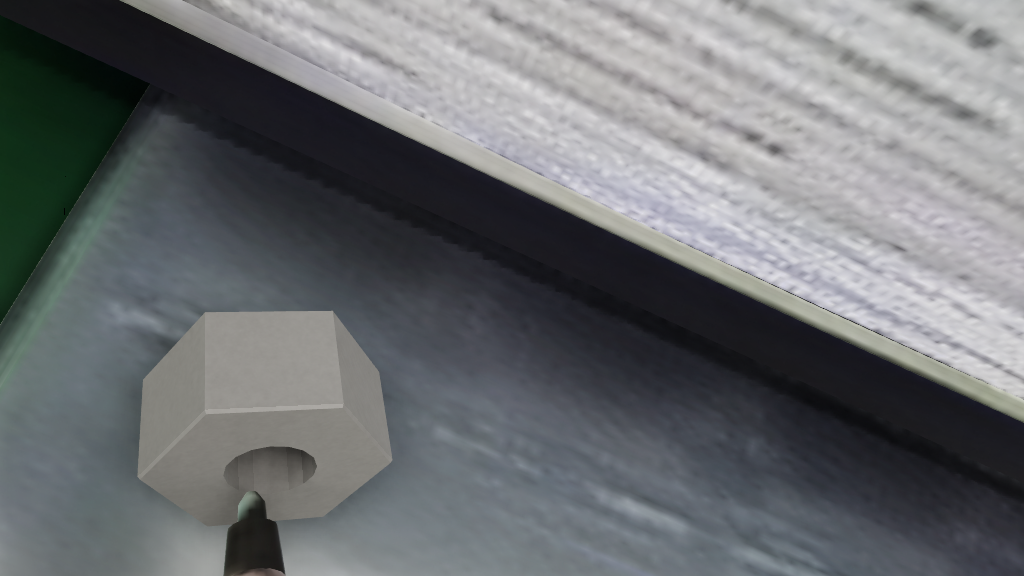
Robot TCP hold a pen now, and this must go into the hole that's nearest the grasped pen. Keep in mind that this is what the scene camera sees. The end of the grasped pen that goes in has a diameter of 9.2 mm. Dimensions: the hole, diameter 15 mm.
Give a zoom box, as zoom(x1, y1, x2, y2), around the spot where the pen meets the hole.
zoom(140, 336, 380, 576)
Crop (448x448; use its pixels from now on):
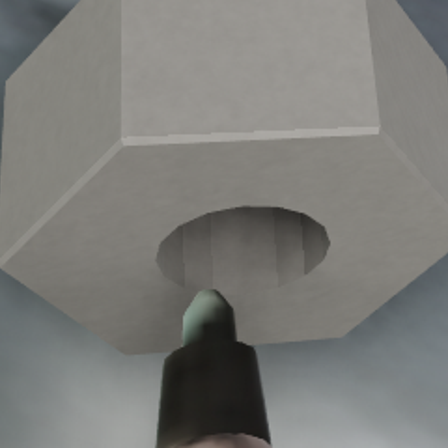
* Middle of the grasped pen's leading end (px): [208, 294]
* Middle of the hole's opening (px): [244, 251]
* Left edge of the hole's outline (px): [155, 260]
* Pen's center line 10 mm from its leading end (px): [211, 399]
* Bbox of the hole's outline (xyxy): [156, 206, 328, 294]
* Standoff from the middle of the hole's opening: 3.0 mm
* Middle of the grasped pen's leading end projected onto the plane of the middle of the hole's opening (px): [207, 265]

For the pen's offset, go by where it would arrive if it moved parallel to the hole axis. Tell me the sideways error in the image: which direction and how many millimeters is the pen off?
Left, 3.3 mm

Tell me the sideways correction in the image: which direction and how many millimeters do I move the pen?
Right, 3.3 mm

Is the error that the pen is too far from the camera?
Yes
